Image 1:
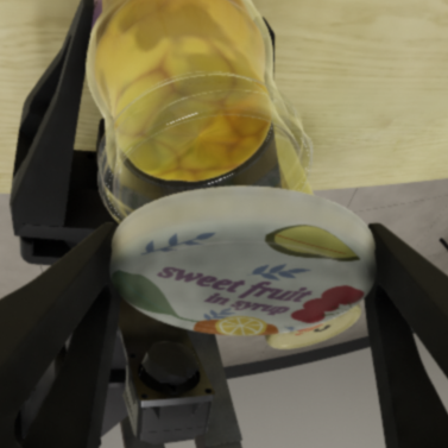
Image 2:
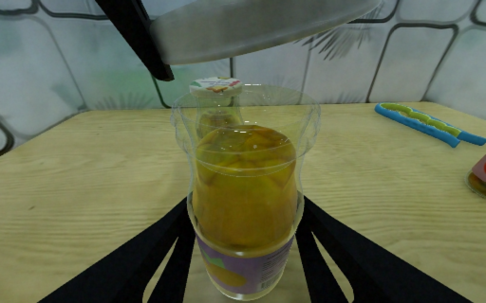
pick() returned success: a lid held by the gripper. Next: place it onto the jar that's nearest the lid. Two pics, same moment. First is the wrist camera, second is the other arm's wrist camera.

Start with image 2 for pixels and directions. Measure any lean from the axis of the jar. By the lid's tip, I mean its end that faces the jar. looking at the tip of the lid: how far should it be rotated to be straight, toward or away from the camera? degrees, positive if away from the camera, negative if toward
-6°
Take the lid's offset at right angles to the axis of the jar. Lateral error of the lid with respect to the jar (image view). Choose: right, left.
Right
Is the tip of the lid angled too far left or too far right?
Too far right
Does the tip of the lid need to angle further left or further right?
Further left
